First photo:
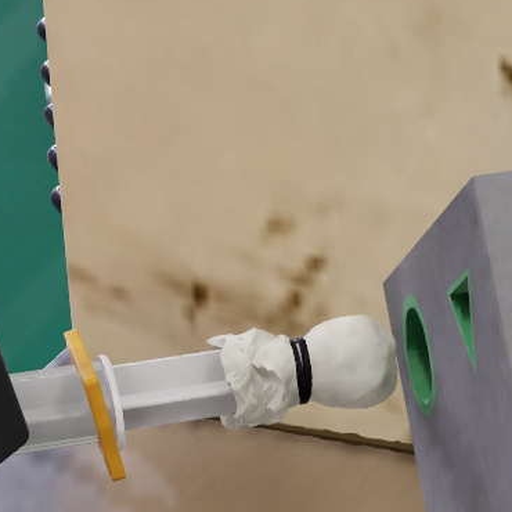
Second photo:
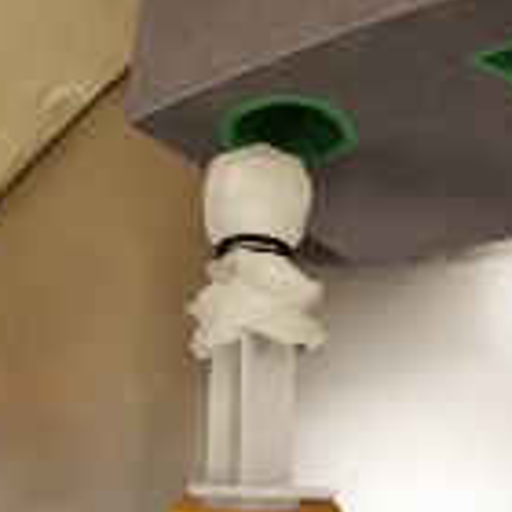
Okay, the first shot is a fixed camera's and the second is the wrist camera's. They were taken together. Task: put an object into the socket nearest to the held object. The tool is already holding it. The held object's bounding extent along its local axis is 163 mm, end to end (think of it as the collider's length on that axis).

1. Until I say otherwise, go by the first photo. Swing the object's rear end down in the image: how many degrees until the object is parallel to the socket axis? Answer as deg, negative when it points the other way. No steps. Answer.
0
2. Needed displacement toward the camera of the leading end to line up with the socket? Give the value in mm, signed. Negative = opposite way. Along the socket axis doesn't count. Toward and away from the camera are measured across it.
+5.6
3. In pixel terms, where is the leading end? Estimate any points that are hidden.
(394, 357)
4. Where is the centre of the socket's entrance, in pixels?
(418, 356)
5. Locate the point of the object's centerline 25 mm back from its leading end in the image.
(276, 376)
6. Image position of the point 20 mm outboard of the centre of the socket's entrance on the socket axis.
(323, 371)
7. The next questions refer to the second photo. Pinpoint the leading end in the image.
(258, 156)
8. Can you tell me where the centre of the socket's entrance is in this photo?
(287, 134)
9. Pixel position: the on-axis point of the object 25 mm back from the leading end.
(256, 285)
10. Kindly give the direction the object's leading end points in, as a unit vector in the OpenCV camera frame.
[0.02, -0.98, 0.20]
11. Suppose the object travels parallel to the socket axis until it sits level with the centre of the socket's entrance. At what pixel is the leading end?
(259, 139)
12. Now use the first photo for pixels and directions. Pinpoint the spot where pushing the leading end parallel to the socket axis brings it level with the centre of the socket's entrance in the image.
(412, 355)
